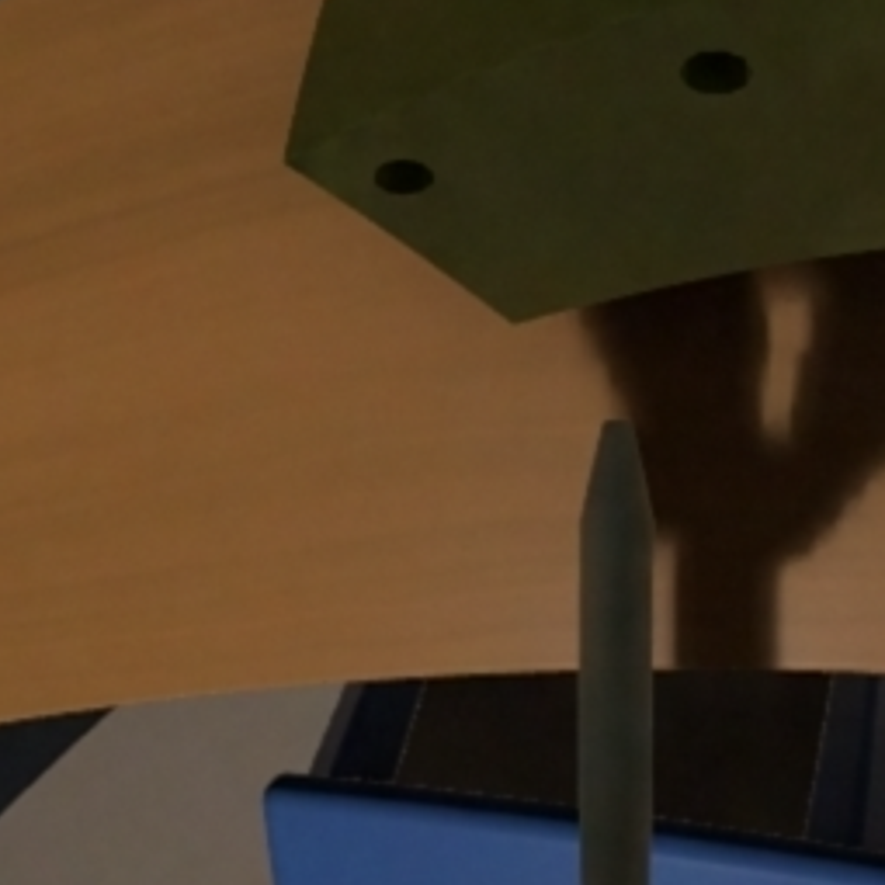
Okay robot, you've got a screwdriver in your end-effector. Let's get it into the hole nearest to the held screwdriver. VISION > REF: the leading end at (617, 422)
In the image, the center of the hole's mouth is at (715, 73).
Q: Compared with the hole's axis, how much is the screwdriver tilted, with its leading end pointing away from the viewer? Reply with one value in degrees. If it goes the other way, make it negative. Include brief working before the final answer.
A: If it were straight, the screwdriver would be seen about 64° from end-on
It's seen about 80° from end-on
Its rear end leans 80 - 64 = 16° away from the viewer, so its leading end points toward the viewer
Final answer: -16

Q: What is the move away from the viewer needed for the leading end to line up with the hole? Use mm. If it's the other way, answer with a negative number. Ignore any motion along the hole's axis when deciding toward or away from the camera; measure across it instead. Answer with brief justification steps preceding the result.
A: Leading end at (617, 422), hole at (715, 73)
Gap along the axis ≈ 33.5 mm
Pushed straight in, it lands at (627, 73)
Its miss has a component of 1.6 px away from the viewer
Scale that way ≈ 8.11 px/mm
Offset = 1.6 / 8.11 = 0.2 mm
Final answer: -0.2

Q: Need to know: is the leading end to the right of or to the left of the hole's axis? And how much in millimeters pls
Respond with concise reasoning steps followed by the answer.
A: Leading end at (617, 422), hole at (715, 73)
Gap along the axis ≈ 33.5 mm
Pushed straight in, it lands at (627, 73)
Its miss has a component of 88.0 px to the left
Scale that way ≈ 13.16 px/mm
Offset = 88.0 / 13.16 = 6.7 mm
Final answer: Left, 6.7 mm
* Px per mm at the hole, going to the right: 13.2
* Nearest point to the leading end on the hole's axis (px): (720, 422)
